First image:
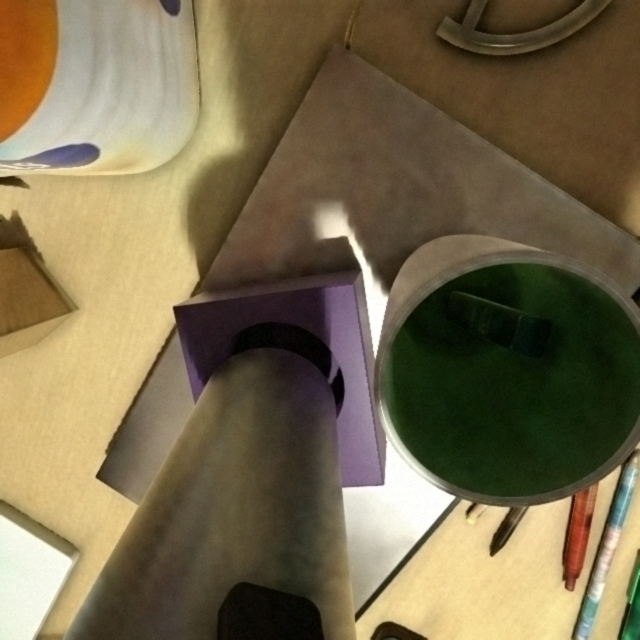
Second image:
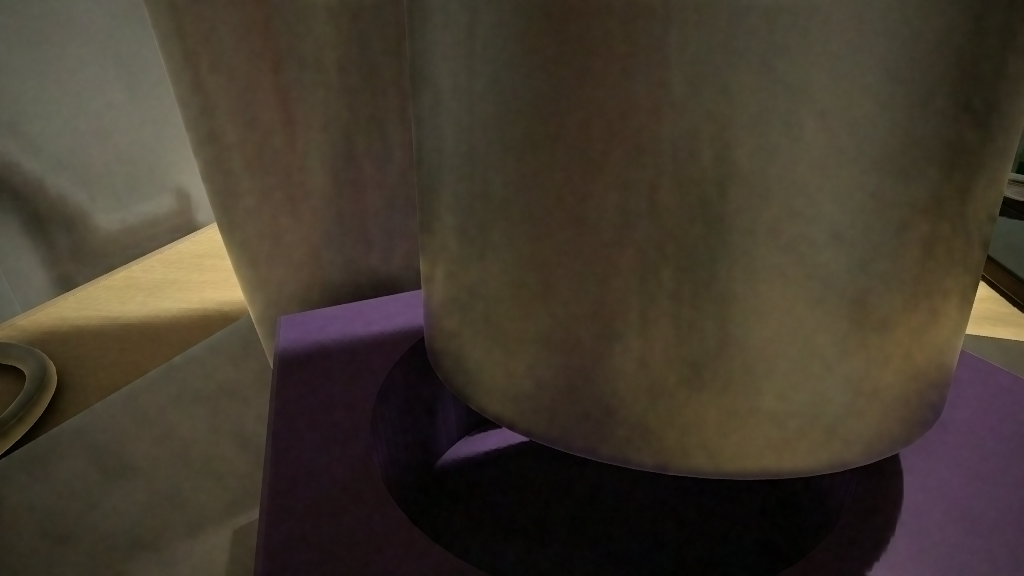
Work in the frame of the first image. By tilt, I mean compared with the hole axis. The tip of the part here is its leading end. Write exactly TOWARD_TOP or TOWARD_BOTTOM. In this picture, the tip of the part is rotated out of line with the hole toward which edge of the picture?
TOWARD_TOP

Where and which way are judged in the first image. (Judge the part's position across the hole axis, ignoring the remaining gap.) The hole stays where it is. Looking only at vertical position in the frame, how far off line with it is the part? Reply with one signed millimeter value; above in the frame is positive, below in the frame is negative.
-8 mm

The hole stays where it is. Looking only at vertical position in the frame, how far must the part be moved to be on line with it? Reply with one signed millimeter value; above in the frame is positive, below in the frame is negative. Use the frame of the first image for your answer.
+8 mm

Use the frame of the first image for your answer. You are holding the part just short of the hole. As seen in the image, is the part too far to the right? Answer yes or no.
No

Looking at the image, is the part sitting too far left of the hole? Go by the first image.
Yes

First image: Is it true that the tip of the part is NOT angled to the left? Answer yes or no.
no

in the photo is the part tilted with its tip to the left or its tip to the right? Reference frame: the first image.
left
